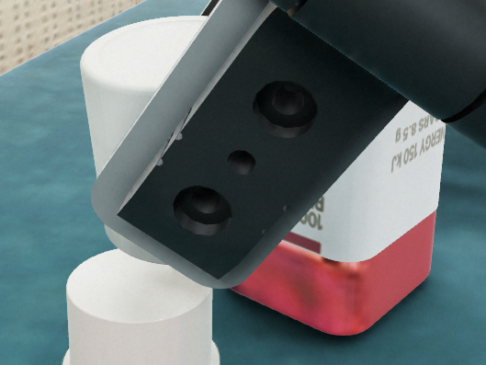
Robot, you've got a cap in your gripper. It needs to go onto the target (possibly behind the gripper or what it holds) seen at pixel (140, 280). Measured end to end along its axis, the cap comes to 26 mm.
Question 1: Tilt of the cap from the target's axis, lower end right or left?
right

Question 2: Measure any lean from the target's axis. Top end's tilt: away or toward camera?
toward

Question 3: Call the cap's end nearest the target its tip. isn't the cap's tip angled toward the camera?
no

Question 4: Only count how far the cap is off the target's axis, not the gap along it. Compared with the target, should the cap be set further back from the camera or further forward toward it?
Further back

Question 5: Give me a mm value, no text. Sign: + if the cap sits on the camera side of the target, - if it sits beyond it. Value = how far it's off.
3
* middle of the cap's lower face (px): x=191, y=213
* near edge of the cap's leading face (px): x=196, y=265
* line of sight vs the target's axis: 59°
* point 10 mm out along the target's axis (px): x=138, y=221
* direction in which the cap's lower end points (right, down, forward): [0.05, 0.89, 0.45]
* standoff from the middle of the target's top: 12 mm
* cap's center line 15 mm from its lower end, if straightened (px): x=191, y=116
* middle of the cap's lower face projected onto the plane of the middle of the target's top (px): x=192, y=287
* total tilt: 8°
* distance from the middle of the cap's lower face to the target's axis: 8 mm
